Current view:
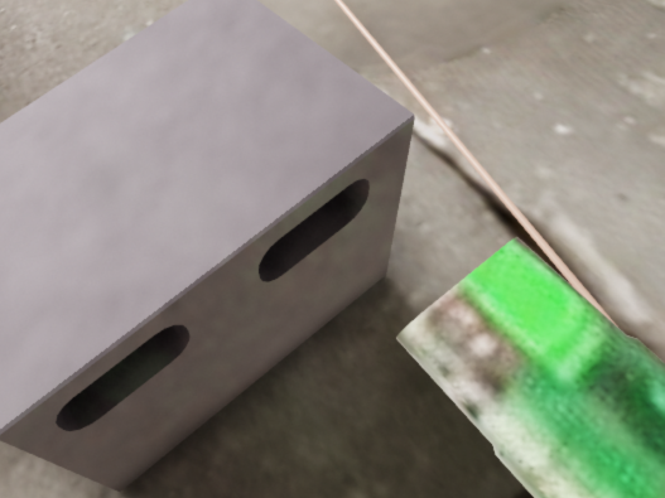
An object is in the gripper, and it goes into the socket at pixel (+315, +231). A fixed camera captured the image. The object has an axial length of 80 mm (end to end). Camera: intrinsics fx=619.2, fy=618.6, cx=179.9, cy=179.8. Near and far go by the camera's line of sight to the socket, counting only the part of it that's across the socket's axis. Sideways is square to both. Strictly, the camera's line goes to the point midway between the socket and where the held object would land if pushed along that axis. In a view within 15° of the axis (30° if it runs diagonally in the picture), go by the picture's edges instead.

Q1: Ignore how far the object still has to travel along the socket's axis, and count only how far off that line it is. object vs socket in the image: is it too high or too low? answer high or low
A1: high
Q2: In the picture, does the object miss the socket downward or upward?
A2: It misses upward in the picture.
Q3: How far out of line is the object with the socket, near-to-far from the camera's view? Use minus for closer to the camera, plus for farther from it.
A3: -13.4 mm
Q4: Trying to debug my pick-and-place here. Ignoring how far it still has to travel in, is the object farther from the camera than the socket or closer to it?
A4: Closer
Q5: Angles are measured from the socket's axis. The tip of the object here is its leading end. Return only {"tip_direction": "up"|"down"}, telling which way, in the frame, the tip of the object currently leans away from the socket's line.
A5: {"tip_direction": "up"}
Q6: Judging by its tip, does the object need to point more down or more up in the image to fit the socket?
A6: down
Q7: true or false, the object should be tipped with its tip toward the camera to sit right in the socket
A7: false
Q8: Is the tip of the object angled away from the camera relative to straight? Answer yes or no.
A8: no
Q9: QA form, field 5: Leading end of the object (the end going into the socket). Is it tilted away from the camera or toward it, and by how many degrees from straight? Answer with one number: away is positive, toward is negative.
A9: -6.5°
